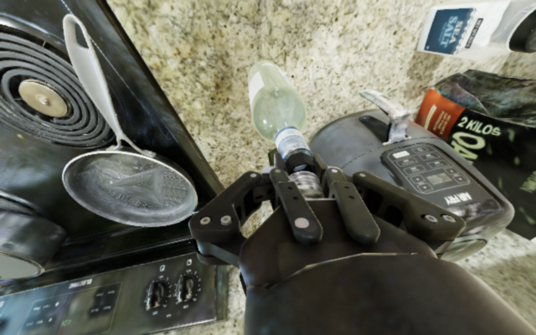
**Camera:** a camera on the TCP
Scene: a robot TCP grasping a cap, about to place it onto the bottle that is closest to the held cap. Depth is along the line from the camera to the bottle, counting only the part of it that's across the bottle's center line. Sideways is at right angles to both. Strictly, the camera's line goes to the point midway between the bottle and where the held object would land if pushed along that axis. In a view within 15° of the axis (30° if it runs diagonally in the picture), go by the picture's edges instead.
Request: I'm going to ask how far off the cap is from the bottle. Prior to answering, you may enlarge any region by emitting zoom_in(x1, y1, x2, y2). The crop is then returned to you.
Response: zoom_in(250, 120, 350, 220)
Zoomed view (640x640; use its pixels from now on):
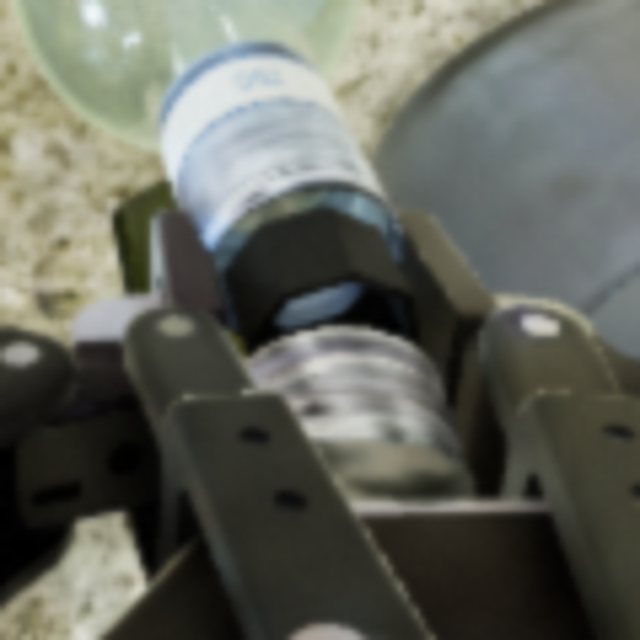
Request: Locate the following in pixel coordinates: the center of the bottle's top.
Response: [333, 343]
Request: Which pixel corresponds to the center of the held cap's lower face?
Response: [326, 407]
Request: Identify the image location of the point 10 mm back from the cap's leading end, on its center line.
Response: [338, 465]
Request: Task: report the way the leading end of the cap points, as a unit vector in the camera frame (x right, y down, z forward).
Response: [-0.01, -0.66, 0.75]
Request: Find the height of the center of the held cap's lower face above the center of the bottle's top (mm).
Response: 6.5 mm
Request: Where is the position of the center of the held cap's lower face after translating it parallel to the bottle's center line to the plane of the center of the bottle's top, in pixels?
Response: [313, 372]
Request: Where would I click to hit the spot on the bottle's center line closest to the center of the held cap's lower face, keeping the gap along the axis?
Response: [347, 378]
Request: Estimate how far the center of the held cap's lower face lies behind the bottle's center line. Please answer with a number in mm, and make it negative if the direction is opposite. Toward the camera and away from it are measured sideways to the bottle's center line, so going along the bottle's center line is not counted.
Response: 4.0
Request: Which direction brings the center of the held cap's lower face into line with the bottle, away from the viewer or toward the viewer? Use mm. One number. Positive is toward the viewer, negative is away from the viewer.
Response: 4.0
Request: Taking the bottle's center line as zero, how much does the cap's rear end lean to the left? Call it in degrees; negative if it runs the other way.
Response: 6
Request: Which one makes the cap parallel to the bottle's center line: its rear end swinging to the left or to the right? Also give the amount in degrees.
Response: right, 6°
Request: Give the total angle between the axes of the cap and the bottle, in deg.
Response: 6°
